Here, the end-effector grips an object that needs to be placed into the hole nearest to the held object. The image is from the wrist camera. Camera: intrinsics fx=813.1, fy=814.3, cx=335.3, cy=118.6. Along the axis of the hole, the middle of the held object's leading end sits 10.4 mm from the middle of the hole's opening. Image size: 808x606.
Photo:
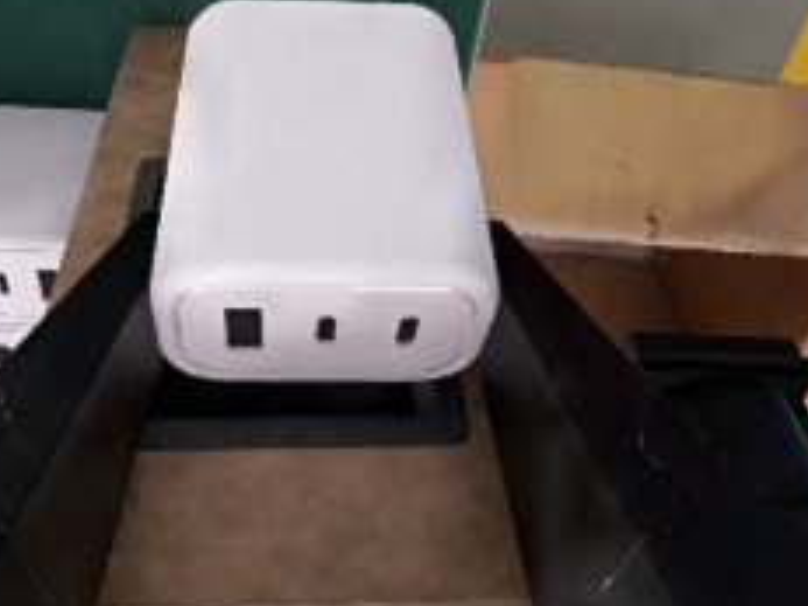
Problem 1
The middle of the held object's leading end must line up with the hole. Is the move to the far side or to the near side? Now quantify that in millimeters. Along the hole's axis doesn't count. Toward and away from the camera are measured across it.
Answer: Far side, 0.5 mm
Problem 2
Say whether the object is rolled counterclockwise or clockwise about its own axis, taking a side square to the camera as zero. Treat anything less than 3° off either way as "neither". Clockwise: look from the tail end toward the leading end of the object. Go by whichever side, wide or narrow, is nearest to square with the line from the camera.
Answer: Counterclockwise
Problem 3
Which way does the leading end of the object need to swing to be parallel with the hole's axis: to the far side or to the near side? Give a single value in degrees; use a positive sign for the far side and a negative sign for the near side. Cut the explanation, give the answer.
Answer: -11
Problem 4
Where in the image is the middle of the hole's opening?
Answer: (278, 276)
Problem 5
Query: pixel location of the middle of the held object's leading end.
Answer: (318, 235)
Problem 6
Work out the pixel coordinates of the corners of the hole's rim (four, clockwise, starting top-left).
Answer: (159, 172), (398, 174), (439, 415), (110, 420)
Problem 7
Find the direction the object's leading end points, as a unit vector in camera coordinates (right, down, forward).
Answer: [-0.06, 0.68, 0.73]
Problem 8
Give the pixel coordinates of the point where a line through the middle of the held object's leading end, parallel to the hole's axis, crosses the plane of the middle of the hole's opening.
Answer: (316, 278)
